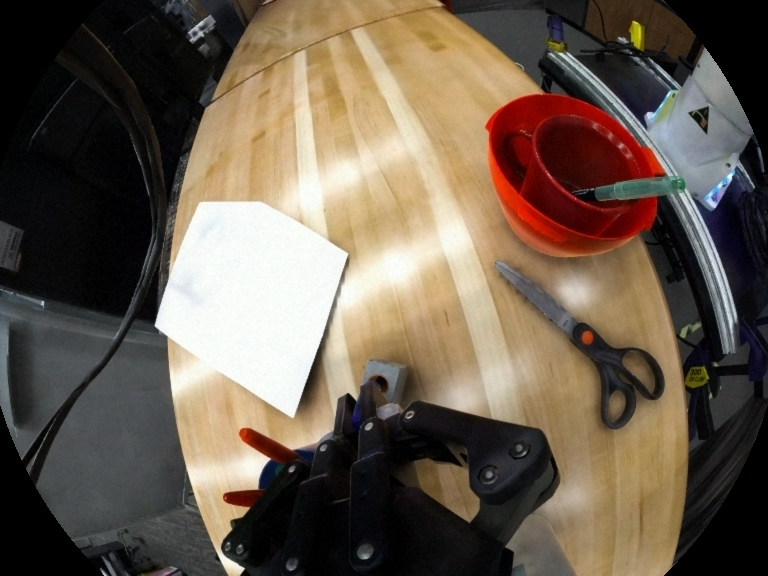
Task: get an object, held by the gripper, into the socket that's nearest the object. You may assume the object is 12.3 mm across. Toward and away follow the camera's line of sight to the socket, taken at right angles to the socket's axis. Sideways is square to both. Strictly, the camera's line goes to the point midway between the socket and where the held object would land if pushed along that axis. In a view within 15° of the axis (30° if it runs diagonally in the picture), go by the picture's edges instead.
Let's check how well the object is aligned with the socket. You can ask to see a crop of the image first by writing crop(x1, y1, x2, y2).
crop(340, 320, 440, 420)
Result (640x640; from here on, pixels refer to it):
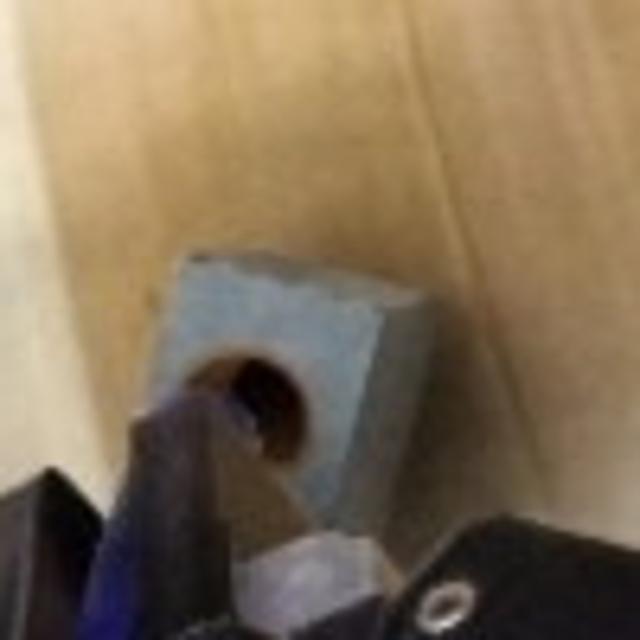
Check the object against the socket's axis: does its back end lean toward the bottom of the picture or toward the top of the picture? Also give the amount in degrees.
Hard to tell from this view: somewhere between 10° down and 55° down. I'd look again from closer, or from another side.
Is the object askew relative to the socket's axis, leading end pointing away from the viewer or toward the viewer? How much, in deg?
Can't tell exactly from this view: probably between 20° toward and 26° away. I'd look again from closer, or from another side.
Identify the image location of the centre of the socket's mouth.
(240, 420)
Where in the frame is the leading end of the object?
(198, 441)
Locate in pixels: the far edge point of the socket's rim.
(179, 441)
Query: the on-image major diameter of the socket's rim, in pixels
134 px
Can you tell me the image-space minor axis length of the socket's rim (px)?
128 px
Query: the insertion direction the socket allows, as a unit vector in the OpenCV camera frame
[0.25, 0.24, 0.94]
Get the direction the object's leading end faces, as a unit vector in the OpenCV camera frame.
[0.06, -0.08, 0.99]
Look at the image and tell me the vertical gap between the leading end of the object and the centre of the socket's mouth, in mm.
15.8 mm
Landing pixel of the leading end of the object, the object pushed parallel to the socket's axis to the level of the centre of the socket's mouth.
(241, 425)
